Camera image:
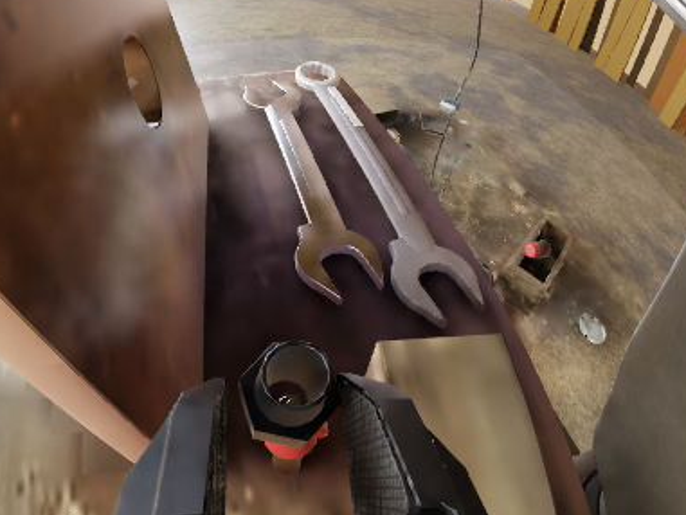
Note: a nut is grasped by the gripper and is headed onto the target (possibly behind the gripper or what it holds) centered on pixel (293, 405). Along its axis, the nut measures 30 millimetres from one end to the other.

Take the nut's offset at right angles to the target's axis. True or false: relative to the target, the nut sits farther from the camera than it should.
False
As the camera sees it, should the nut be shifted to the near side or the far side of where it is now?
the far side
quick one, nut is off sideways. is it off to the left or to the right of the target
to the left
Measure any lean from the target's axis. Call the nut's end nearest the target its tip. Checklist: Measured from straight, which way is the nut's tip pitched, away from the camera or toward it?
The tip is pitched 14° away from the camera.
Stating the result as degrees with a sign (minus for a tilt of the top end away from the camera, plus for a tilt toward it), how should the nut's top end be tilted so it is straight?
-14°
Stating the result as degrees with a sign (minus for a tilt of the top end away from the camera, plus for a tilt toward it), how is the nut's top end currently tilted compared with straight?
+14°
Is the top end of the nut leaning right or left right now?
Right
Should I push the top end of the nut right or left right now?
Left
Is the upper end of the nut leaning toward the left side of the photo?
No
